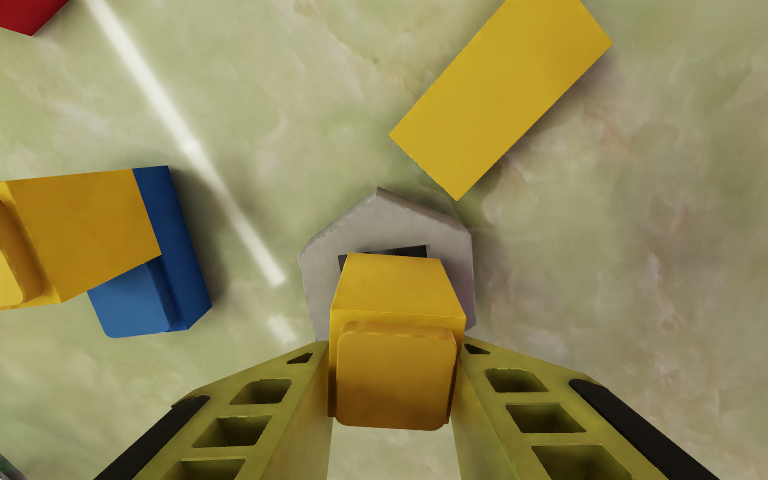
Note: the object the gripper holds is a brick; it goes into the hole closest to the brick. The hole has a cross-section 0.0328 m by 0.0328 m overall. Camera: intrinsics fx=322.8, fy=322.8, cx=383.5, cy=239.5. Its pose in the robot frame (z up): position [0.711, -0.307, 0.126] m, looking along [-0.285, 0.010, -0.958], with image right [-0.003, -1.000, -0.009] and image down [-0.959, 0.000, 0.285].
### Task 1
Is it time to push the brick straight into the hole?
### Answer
Not yet. Turn the brick 12° counterclockwise, as seen from its back end. Then guide it straight in.

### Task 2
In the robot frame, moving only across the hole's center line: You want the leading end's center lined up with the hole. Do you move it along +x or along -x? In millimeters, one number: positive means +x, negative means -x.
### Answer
0.3

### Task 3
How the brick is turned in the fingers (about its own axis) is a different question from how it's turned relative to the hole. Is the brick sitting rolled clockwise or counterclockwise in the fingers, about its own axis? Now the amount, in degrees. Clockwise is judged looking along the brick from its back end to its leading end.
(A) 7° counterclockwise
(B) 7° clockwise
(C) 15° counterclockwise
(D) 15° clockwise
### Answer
B

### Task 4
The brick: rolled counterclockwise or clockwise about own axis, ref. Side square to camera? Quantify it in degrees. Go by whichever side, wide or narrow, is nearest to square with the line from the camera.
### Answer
Clockwise, 7°

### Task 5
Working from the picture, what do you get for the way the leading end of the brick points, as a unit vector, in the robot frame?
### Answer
[0.02, 0.01, -1.00]

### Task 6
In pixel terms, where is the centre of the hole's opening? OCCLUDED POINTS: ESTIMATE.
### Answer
[389, 292]

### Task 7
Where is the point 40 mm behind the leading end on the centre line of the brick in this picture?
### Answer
[393, 375]

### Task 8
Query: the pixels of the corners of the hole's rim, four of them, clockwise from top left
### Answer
[337, 255], [429, 244], [437, 326], [352, 335]

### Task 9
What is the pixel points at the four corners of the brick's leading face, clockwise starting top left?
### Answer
[348, 252], [439, 258], [429, 337], [344, 332]

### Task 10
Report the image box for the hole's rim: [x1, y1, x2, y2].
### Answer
[337, 244, 437, 335]

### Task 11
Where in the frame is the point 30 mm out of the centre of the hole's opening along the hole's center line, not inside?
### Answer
[389, 339]

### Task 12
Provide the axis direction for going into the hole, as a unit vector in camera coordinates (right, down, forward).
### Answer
[0.01, -0.29, 0.96]

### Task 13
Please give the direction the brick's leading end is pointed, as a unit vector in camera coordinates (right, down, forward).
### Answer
[0.00, -0.30, 0.95]

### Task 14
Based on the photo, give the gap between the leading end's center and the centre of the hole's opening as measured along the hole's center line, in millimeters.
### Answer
3.2 mm

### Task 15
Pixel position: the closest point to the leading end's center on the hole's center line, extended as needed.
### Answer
[389, 295]

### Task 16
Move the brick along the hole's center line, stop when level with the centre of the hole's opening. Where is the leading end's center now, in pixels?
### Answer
[390, 292]
